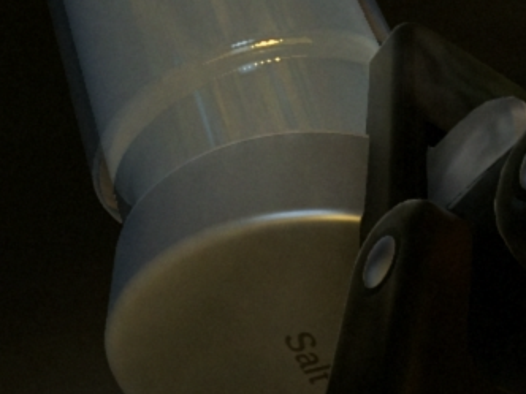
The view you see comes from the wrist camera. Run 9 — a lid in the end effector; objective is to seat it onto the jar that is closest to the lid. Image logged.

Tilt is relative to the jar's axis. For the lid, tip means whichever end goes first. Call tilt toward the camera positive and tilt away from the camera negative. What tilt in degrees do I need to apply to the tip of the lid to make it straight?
+16.7°
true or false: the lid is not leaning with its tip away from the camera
false
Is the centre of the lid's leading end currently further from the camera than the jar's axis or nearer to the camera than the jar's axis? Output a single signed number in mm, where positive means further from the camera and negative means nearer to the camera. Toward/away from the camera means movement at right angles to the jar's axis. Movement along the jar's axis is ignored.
0
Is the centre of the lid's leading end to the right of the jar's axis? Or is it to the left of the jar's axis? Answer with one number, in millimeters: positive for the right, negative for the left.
0
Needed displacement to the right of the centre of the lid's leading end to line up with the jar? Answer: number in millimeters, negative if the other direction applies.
0
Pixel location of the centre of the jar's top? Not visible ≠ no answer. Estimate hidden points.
[266, 160]
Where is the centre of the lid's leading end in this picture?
[304, 266]
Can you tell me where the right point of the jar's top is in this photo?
[417, 105]
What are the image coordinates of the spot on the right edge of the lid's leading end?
[486, 230]
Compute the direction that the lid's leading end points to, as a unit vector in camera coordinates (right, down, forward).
[-0.09, -0.70, 0.71]
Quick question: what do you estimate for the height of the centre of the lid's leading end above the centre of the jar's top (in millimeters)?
16 mm
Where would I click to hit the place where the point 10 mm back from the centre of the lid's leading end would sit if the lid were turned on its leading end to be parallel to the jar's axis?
[332, 340]
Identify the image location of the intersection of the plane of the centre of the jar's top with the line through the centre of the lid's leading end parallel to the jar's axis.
[265, 160]
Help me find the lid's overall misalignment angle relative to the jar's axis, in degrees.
20.7 degrees
